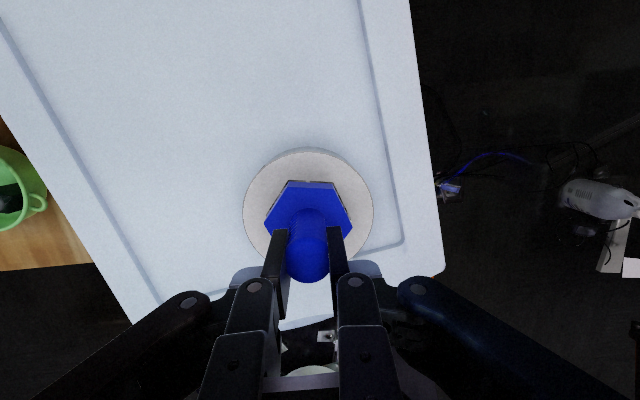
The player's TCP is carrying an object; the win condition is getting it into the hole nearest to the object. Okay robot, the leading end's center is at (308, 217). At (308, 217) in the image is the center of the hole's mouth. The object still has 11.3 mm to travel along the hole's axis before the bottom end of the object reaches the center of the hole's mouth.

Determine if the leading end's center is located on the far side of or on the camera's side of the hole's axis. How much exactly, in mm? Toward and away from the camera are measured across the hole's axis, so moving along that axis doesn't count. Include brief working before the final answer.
Leading end at (308, 217), hole at (308, 217)
Gap along the axis ≈ 11.3 mm
Pushed straight in, it lands at (308, 211)
Its miss has a component of 6.3 px towards the camera
Scale that way ≈ 1.38 px/mm
Offset = 6.3 / 1.38 = 4.6 mm
So: camera's side, 4.6 mm
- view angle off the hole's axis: 22°
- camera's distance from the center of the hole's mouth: 17.8 cm
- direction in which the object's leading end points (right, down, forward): [-0.04, -0.30, 0.95]
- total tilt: 1°
